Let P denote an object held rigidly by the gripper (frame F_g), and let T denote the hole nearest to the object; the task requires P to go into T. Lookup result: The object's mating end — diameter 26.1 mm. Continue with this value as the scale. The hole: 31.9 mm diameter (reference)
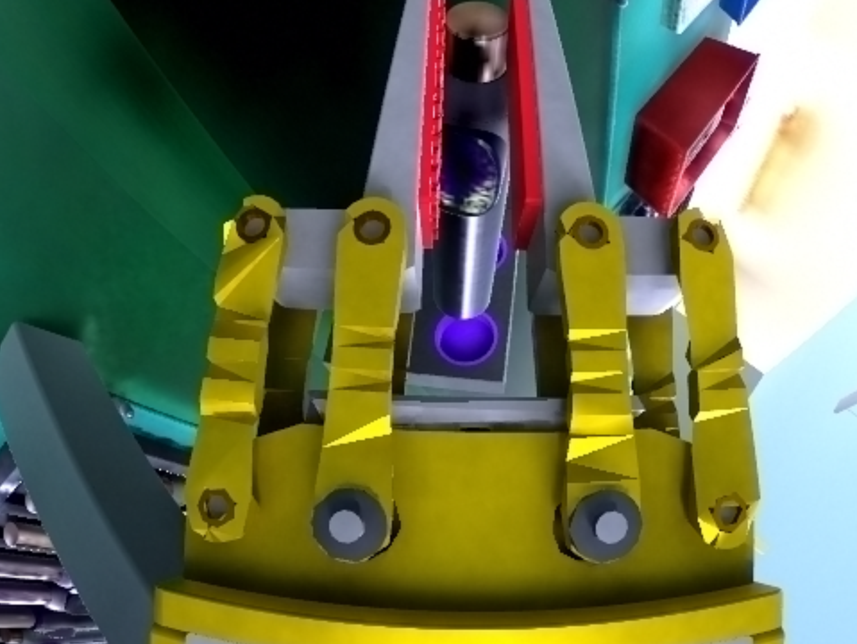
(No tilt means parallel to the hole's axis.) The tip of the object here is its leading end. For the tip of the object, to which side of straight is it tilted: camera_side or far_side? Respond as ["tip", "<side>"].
["tip", "far_side"]

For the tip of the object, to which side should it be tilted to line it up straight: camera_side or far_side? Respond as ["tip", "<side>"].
["tip", "camera_side"]

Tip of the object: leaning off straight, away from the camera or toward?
Away

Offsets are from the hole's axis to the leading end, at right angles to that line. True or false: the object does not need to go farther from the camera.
False

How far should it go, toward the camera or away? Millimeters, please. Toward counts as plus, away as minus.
-7.7 mm

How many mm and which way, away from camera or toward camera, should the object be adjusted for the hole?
7.7 mm away from the camera.

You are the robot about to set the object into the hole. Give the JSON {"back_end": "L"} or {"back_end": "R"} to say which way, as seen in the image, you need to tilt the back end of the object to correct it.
{"back_end": "L"}

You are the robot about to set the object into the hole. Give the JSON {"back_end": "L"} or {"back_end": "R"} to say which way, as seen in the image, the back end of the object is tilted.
{"back_end": "R"}
